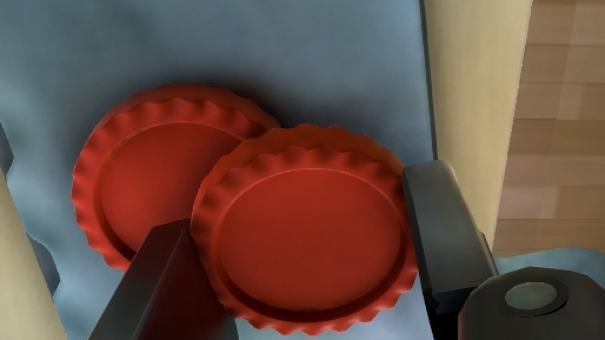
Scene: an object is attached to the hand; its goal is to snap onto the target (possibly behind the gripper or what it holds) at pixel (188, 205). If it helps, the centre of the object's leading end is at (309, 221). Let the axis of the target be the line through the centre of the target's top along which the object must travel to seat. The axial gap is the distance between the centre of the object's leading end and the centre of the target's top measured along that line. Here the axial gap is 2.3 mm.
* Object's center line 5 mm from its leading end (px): (310, 244)
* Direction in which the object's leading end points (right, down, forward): [-0.09, -0.50, 0.86]
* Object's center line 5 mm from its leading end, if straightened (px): (309, 242)
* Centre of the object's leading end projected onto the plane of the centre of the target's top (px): (309, 212)

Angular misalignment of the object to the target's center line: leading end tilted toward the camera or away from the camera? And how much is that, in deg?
Toward, 4 degrees

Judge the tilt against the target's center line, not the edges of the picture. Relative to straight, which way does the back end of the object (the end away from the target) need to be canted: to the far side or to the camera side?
Camera side
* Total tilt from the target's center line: 4 degrees
